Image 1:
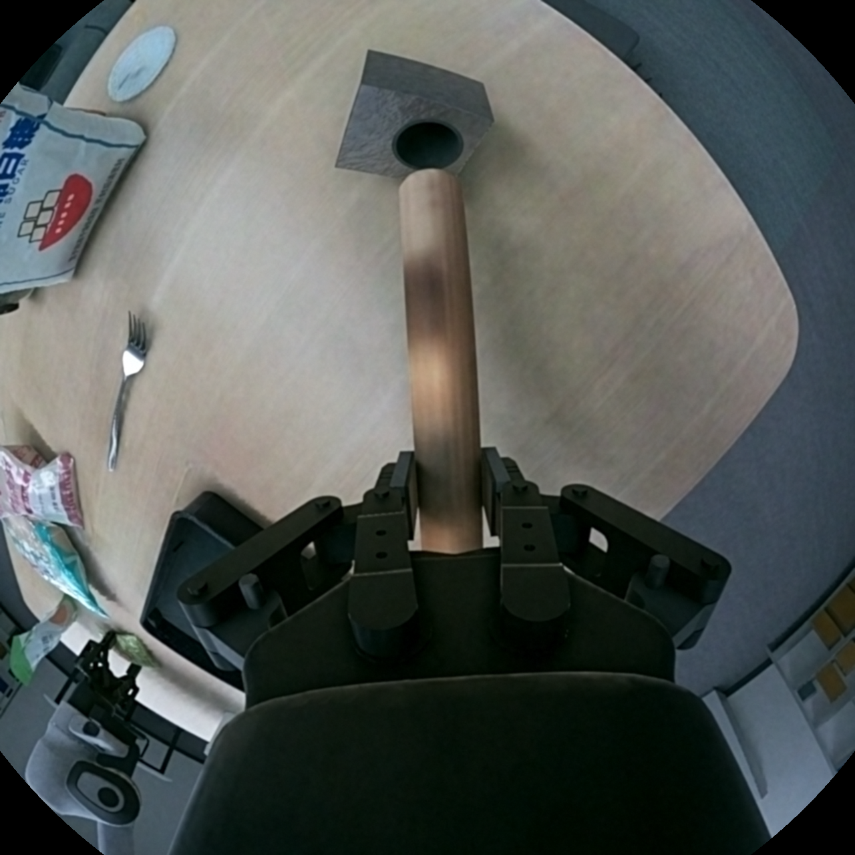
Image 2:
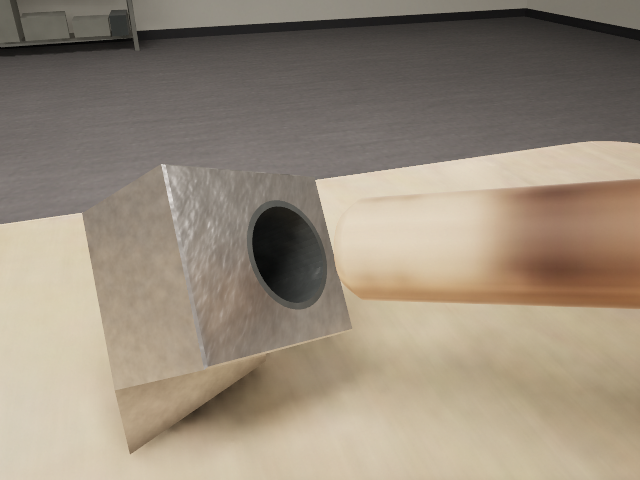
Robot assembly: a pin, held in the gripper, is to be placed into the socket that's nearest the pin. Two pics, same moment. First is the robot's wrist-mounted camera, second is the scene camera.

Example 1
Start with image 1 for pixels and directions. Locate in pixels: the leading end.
[430, 181]

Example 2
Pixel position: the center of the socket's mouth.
[427, 146]

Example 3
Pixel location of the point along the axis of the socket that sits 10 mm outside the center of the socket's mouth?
[428, 158]

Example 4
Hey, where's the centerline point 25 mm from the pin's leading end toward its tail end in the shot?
[434, 231]

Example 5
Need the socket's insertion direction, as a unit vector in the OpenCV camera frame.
[-0.03, -0.99, 0.16]

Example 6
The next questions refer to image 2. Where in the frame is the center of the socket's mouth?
[289, 253]

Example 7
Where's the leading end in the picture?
[353, 249]

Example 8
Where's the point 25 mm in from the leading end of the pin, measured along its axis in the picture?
[444, 247]

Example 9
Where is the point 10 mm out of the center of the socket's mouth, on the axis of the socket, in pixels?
[315, 244]

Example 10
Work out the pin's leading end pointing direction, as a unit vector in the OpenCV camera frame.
[-0.86, 0.02, 0.51]

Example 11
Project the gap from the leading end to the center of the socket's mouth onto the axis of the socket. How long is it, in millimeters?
20.6 mm

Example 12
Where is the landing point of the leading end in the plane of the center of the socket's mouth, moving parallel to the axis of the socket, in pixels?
[298, 268]

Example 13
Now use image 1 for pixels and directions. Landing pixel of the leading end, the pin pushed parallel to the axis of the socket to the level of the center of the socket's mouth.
[428, 154]

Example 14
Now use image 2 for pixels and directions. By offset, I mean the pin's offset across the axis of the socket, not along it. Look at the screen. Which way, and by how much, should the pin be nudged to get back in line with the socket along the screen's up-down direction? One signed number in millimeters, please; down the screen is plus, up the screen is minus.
-4.8 mm

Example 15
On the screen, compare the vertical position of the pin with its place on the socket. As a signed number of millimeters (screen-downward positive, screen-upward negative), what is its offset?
+4.8 mm

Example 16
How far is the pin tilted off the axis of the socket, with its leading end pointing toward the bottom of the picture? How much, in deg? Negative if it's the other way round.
-16

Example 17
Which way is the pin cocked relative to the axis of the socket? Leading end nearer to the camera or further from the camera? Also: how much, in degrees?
6° nearer

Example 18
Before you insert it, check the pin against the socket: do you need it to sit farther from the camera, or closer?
Closer

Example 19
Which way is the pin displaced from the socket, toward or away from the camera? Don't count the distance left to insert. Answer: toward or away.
away
